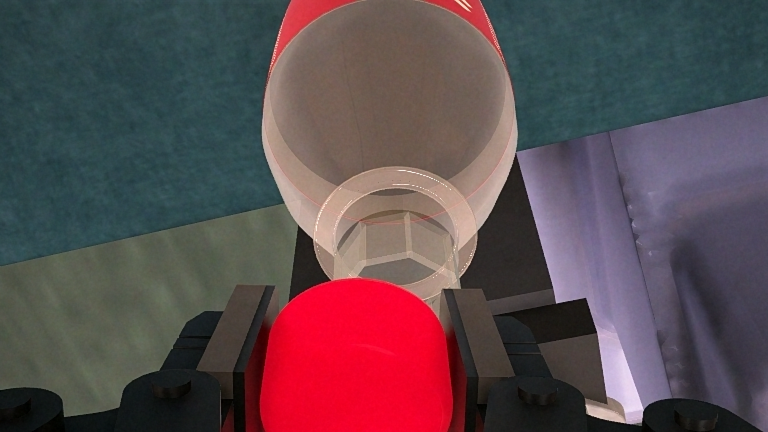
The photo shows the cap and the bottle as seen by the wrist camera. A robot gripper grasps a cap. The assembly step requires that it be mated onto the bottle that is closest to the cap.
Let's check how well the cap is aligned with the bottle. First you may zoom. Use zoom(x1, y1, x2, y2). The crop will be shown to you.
zoom(260, 102, 590, 432)
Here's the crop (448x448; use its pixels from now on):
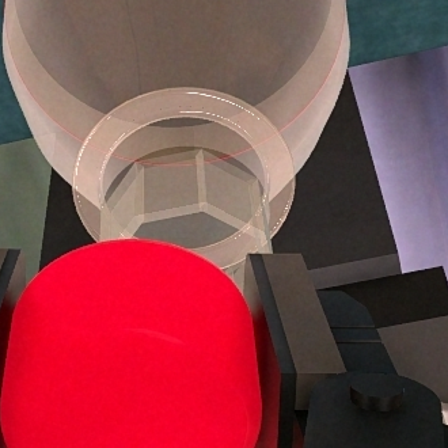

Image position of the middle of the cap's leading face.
(132, 329)

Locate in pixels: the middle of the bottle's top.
(188, 275)

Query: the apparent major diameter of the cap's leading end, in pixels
239 px

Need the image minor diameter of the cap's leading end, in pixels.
181 px

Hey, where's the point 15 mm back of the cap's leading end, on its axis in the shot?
(130, 418)

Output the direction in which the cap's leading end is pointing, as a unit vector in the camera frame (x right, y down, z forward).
[-0.01, -0.55, 0.84]

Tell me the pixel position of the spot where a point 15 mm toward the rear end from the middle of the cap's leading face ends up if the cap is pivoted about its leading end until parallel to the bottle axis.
(130, 416)

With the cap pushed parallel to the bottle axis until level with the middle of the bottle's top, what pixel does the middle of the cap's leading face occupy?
(133, 256)

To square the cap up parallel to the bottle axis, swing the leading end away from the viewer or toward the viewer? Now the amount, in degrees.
Away, 0.7 degrees

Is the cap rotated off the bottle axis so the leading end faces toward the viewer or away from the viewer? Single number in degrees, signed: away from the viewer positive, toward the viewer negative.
-0.7

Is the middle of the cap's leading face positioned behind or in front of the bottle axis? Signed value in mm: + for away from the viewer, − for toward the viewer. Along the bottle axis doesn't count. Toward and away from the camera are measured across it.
-3

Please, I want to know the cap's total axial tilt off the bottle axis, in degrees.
0.8 degrees
